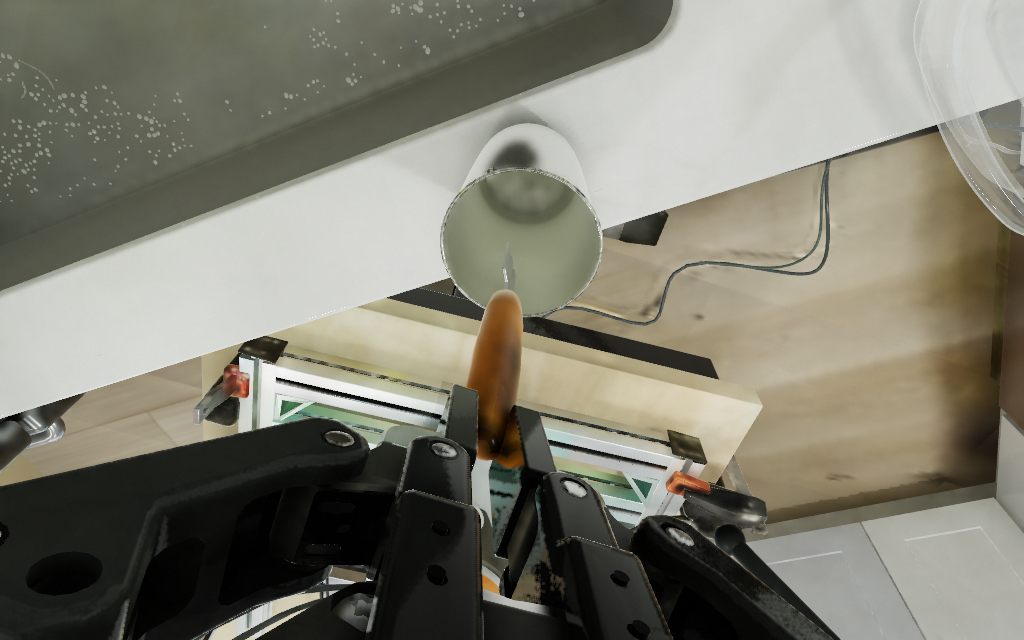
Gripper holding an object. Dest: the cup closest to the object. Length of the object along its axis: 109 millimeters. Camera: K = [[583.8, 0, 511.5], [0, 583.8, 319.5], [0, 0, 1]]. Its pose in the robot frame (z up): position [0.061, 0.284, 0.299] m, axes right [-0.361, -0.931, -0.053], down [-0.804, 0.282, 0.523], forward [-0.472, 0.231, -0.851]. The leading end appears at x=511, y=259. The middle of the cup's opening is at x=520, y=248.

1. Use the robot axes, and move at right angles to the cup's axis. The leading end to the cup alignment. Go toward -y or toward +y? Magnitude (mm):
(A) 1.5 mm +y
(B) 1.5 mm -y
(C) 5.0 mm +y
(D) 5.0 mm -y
D
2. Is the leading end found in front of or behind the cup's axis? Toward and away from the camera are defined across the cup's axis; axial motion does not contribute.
Behind
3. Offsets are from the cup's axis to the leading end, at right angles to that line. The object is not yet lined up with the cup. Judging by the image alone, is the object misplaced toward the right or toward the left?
Toward the left
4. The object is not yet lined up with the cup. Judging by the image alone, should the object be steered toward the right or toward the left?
Toward the right
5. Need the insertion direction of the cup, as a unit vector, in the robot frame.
[0.00, 0.00, -1.00]
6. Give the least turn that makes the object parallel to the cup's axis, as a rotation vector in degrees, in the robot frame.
[1, -1, 0]
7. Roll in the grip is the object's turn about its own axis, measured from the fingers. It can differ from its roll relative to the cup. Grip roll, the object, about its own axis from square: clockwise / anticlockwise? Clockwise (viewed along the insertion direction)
Anticlockwise
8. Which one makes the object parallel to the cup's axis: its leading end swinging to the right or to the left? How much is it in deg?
1° left
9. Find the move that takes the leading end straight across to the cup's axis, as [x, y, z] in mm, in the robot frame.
[2.6, -5.0, 0.0]
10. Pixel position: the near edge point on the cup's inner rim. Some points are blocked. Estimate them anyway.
x=529, y=171
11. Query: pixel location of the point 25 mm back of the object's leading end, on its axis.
x=506, y=287
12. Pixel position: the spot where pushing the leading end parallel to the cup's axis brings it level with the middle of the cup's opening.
x=511, y=257
